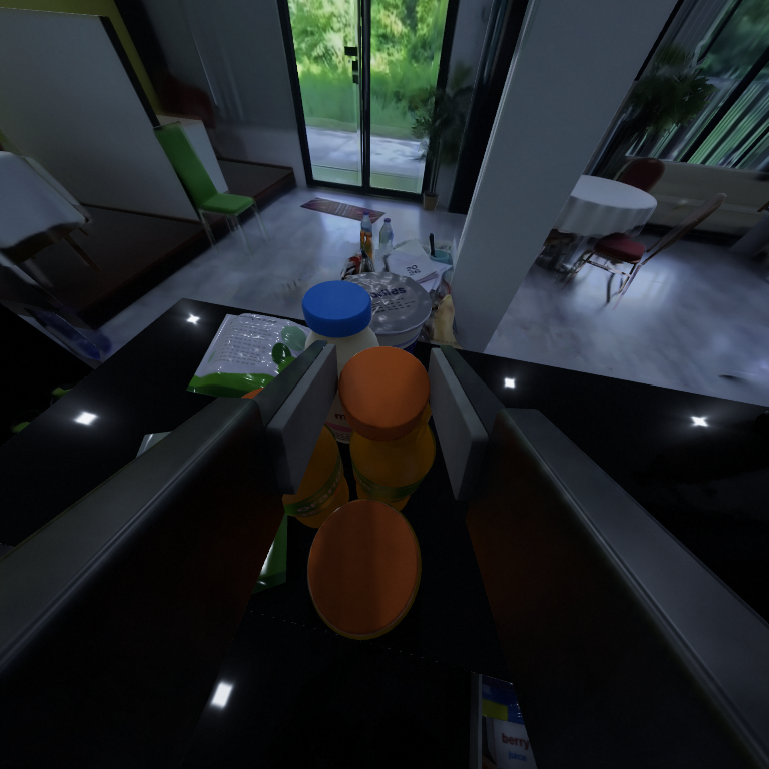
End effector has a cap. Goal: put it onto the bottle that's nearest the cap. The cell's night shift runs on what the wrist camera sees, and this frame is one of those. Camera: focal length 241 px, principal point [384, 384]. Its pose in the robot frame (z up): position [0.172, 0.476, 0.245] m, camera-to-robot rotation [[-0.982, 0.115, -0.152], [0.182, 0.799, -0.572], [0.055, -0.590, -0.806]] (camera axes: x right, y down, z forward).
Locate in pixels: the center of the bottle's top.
[400, 405]
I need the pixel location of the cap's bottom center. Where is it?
[383, 402]
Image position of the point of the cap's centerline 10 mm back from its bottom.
[383, 392]
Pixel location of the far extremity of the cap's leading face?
[389, 368]
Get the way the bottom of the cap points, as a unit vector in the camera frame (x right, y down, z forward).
[-0.03, 0.44, 0.90]
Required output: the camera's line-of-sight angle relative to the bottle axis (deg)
32
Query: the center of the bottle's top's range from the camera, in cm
10.5 cm
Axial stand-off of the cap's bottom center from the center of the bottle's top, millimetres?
5.1 mm
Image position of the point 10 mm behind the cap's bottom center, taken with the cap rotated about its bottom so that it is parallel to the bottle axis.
[384, 388]
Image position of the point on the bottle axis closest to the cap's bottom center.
[401, 399]
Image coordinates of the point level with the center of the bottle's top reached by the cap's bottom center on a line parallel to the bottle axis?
[382, 408]
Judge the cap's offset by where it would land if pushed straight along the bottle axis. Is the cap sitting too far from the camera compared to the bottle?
No
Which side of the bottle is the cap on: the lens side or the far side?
the lens side
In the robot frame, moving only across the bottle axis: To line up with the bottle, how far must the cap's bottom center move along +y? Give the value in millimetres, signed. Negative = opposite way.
-0.4
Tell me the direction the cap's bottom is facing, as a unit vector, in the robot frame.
[-0.05, -0.16, -0.99]
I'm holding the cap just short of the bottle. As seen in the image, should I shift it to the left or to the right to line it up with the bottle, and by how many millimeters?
To the right, 7.4 mm
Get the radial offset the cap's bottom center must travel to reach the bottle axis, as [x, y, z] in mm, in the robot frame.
[-7.9, -0.4, 0.0]
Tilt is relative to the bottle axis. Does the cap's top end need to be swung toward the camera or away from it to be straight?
The top end needs to be swung away from the camera.
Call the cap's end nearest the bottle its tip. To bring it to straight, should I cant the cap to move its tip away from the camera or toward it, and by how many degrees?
Tip toward the camera, 10°
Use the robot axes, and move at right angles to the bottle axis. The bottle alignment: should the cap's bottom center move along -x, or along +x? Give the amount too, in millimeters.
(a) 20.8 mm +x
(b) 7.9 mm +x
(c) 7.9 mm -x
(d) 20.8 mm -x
c
